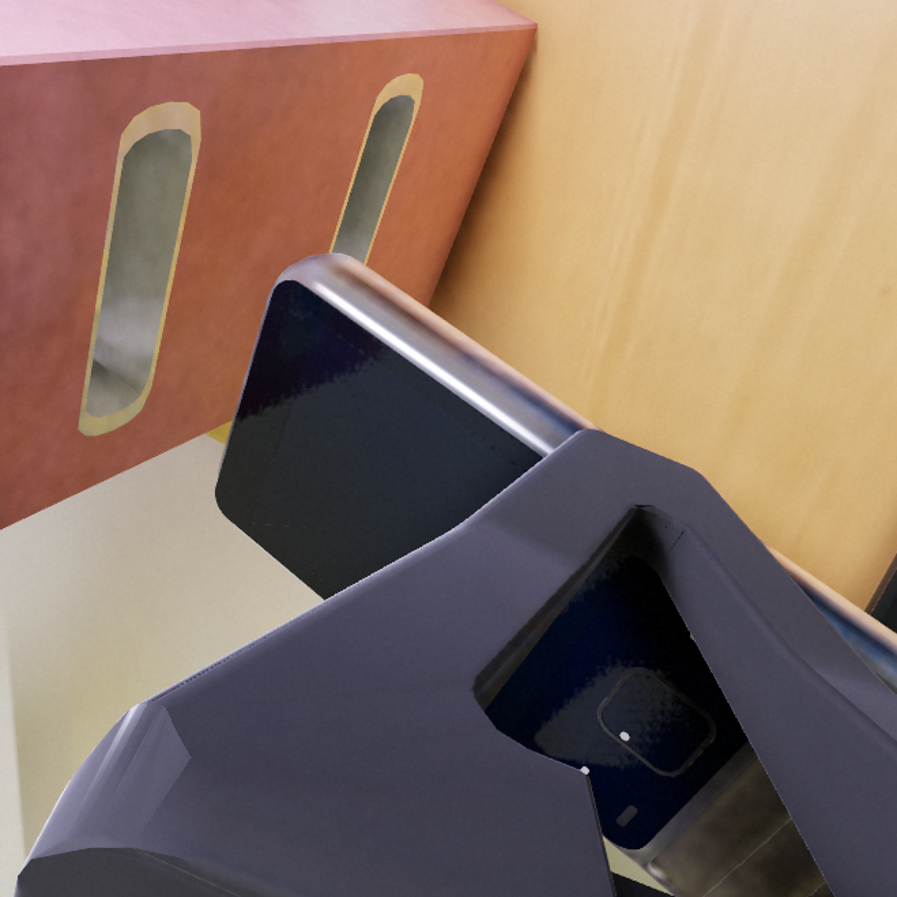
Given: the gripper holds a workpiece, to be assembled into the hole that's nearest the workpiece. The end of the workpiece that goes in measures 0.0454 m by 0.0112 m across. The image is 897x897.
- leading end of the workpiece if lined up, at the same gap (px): x=251, y=370
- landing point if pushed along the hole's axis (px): x=142, y=291
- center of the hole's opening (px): x=136, y=286
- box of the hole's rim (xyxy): [86, 129, 192, 417]
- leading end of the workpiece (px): x=255, y=375
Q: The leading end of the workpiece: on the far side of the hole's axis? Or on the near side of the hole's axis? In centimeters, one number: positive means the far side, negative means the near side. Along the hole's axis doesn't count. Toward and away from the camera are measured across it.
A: 0.19
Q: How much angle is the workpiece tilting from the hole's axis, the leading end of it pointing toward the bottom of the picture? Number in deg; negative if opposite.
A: -0.8
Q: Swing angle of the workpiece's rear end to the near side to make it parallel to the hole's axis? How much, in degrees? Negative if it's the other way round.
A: 0.2
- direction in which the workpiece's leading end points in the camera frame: [-0.76, -0.59, 0.29]
